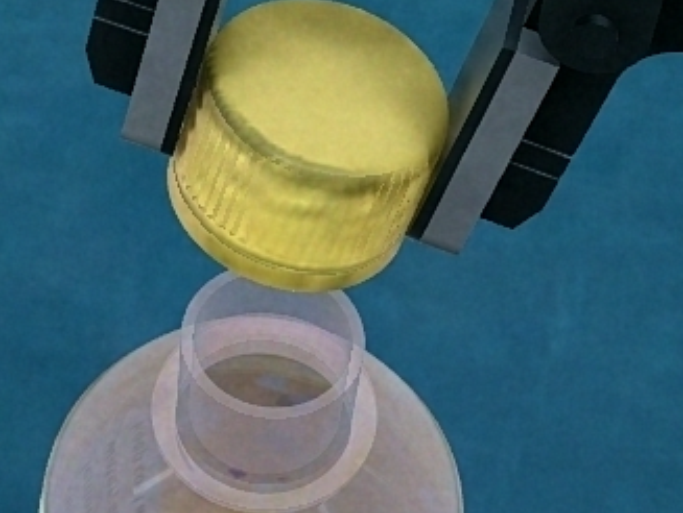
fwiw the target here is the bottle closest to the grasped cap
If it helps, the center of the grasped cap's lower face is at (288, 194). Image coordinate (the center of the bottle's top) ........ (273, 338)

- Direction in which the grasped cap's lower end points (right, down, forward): [-0.22, 0.58, 0.78]
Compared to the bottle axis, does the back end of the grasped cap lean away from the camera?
Yes
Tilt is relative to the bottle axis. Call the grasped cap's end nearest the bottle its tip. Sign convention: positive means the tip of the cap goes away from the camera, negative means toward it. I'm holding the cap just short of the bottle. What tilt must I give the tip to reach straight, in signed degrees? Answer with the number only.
7
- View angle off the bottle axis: 32°
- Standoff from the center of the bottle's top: 0.034 m
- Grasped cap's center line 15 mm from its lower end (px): (319, 113)
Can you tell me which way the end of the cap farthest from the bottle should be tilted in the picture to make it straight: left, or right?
Left
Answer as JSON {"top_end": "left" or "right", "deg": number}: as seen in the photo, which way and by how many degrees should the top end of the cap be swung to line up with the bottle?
{"top_end": "left", "deg": 9}
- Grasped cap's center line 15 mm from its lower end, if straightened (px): (298, 121)
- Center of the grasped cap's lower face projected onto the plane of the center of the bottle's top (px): (268, 336)
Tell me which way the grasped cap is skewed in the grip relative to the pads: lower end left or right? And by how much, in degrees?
0°
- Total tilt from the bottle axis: 11°
